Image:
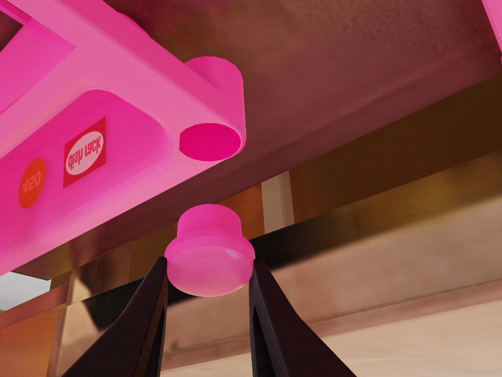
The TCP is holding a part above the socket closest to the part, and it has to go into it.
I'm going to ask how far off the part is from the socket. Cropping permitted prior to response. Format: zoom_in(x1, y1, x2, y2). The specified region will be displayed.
zoom_in(60, 40, 340, 320)
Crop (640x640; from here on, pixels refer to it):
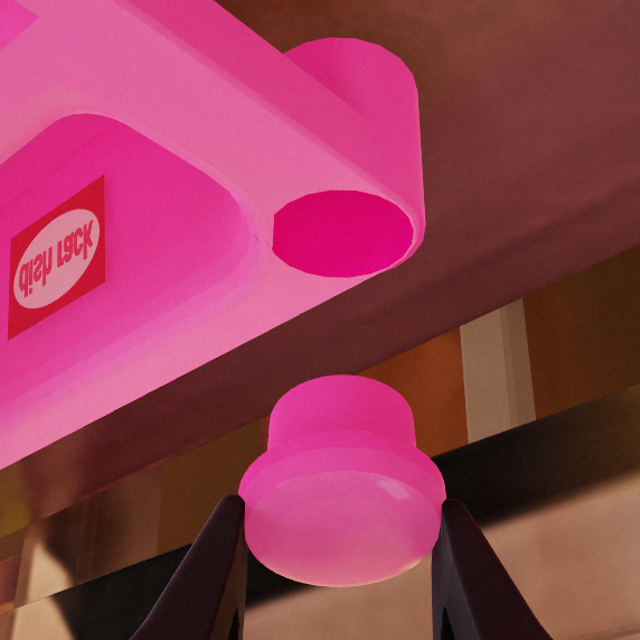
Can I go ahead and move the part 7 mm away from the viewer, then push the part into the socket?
Not yet. That move goes the wrong way. Swing the part's rear end 16° away from the viewer, pivoting on its leading end. Shift the part 7 mm toward the viewer. Then push it straight in.
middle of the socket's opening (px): (340, 235)
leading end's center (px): (342, 425)
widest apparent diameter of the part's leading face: 144 px
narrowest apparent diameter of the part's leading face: 96 px
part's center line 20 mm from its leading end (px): (343, 532)
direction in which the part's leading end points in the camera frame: [-0.07, -0.69, 0.72]
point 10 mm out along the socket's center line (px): (340, 286)
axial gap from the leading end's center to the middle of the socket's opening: 31 mm
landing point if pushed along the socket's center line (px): (341, 261)
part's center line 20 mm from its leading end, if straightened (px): (342, 550)
